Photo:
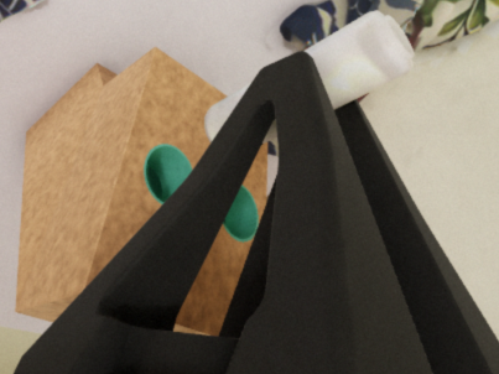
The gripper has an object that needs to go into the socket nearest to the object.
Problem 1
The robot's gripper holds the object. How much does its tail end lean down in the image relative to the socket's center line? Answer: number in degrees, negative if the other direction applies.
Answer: -1

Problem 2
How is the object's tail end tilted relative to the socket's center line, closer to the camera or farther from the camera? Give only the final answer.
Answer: Farther

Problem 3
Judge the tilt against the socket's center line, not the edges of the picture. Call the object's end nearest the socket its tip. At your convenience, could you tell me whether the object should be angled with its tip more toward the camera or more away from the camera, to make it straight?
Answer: Away

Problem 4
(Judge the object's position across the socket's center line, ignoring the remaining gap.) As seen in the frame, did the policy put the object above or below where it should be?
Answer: Above

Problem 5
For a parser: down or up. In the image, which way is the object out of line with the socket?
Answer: up

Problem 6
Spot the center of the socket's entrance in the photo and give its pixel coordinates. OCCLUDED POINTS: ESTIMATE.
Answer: (170, 174)

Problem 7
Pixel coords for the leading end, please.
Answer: (219, 133)

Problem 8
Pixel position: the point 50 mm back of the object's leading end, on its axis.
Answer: (368, 52)

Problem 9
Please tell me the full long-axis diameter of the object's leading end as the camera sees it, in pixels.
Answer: 50 px

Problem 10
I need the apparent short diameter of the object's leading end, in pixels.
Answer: 30 px

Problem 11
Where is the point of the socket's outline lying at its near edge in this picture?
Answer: (149, 185)

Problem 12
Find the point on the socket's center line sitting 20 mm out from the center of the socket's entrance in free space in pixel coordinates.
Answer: (211, 154)

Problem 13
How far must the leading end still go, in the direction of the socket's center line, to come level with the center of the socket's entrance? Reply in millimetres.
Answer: 26.8 mm

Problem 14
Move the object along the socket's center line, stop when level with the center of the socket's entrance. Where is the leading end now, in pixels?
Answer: (163, 162)
